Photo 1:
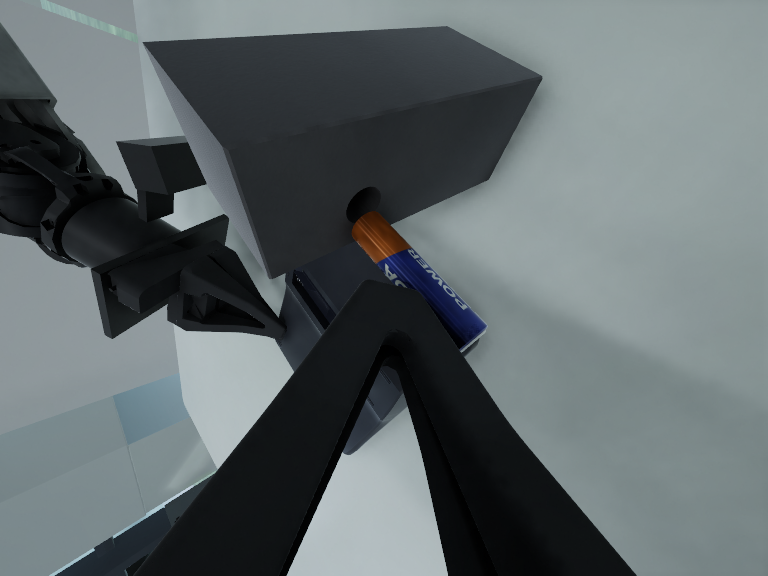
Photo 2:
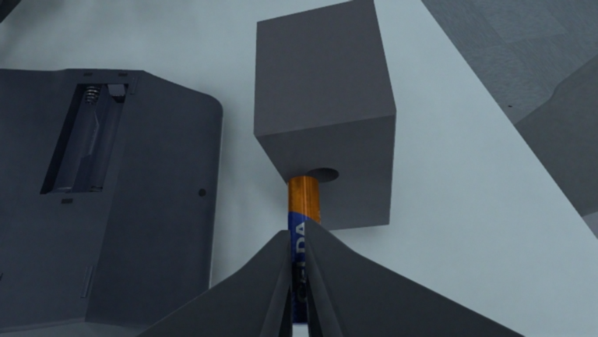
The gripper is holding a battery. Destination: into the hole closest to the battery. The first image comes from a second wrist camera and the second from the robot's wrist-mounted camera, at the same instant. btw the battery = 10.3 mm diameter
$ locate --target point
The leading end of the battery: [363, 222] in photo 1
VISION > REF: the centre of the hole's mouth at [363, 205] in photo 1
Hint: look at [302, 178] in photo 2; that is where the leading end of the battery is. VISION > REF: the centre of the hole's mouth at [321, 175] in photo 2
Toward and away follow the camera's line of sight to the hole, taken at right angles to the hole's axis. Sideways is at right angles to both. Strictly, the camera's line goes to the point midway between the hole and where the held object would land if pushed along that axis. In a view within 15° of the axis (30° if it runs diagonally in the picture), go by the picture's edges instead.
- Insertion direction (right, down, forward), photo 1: [-0.61, -0.71, 0.36]
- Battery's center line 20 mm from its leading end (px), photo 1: [407, 270]
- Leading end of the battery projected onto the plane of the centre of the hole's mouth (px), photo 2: [302, 178]
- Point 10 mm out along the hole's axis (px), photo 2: [323, 204]
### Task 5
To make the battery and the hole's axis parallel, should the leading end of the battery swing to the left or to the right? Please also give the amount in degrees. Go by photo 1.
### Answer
Left, 1 degree
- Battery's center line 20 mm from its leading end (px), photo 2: [304, 238]
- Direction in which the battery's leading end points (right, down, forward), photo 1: [-0.61, -0.71, 0.35]
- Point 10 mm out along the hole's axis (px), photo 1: [386, 228]
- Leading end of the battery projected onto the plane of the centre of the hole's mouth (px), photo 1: [363, 222]
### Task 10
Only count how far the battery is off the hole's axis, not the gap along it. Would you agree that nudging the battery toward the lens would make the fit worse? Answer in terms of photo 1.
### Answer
No
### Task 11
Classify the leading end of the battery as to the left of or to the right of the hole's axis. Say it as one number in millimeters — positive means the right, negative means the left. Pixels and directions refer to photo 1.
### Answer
-3.4
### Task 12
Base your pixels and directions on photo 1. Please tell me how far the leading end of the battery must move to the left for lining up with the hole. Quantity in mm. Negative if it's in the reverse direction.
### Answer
-3.4
